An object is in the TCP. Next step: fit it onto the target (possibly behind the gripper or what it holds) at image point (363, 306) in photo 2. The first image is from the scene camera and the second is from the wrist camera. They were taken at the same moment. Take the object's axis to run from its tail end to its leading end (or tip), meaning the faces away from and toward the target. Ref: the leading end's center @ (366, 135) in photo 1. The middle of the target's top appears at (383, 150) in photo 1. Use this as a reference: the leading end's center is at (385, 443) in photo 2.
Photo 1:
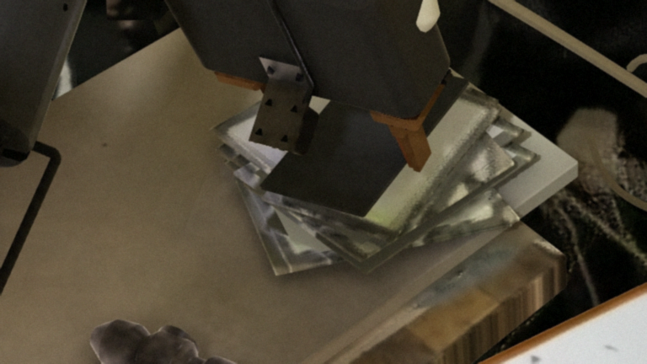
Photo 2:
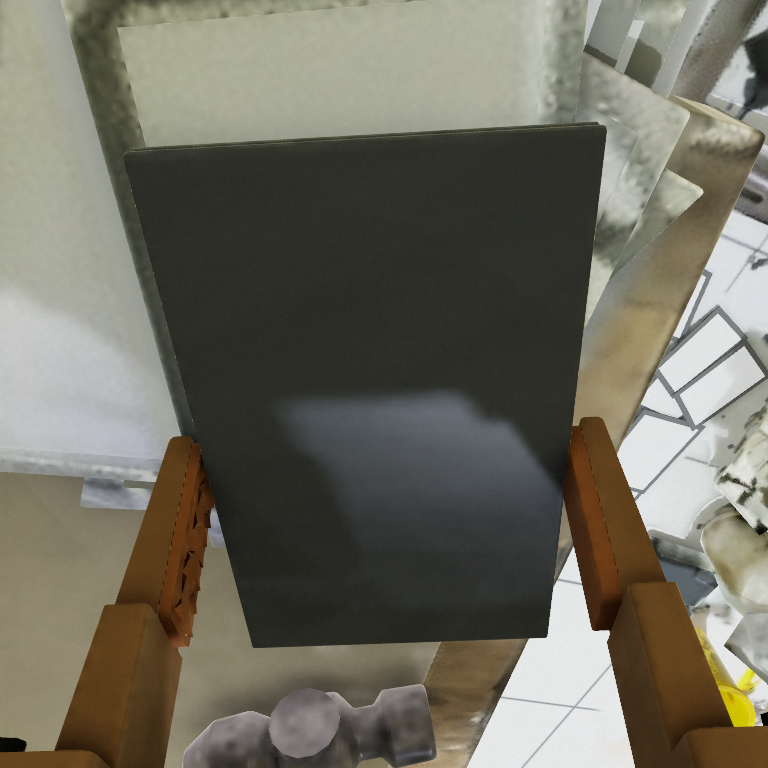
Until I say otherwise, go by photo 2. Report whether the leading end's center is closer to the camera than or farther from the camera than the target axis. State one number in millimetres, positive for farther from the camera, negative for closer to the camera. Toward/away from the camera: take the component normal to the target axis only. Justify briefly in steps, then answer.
Photo 2: leading end at (385, 443), target at (363, 306)
Photo 1: leading end at (366, 135), target at (383, 150)
Let g be the gap along the axis, d the offset away from photo 2's camera, and s the offset to the right in photo 2
s ≈ -1.6 mm
In photo 2 it looks 25.5 mm out along the axis: 0.48 g + 0.87 d + 0.01 s = 25.5
In photo 1 it looks 9.1 mm out along the axis: 0.72 g - 0.61 d - 0.32 s = 9.1
Solving: g = 25.1 mm, d = 15.5 mm
Answer: 15.5
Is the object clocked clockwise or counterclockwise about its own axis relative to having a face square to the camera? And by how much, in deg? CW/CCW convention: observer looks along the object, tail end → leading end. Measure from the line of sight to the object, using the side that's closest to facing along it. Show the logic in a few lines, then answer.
Across its leading end, its midline runs from (205, 451) to (567, 435)
Square to the camera, that would run from (203, 444) to (566, 443)
So it's rolled about 3° counterclockwise
Answer: counterclockwise, 3°
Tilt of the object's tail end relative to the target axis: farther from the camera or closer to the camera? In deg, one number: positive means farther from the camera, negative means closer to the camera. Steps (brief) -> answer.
If it were straight, the object would be seen about 40° from end-on
It's seen about 41° from end-on
Its tail end leans 41 - 40 = 1° farther from the camera, so its leading end points closer to the camera
Answer: 1
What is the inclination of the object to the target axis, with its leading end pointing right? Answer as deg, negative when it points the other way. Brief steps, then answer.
Leading end at (385, 443)
10 mm back along its center line: (385, 481)
If it were straight, that would be at (392, 479)
The difference has a component of 7.7 px left
At about 5.75 px/mm, that's 7.7 / 5.75 = 1.3 mm
Its tail end leans asin(1.3 / 10) = 7° that way, so its leading end points right
Answer: 7
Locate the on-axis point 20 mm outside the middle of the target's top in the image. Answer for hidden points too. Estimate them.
(375, 359)
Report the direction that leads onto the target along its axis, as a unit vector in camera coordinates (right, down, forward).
[-0.13, -0.56, 0.82]
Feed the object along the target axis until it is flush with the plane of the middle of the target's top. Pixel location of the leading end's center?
(369, 370)
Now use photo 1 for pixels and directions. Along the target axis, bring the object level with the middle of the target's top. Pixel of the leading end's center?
(369, 168)
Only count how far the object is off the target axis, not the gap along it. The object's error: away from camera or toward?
Toward the camera.
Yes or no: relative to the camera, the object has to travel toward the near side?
No
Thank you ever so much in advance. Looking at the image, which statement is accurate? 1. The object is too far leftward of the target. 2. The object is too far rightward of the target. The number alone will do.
1
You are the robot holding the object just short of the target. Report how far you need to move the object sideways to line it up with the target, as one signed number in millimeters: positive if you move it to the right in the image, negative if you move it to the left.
+8.6 mm
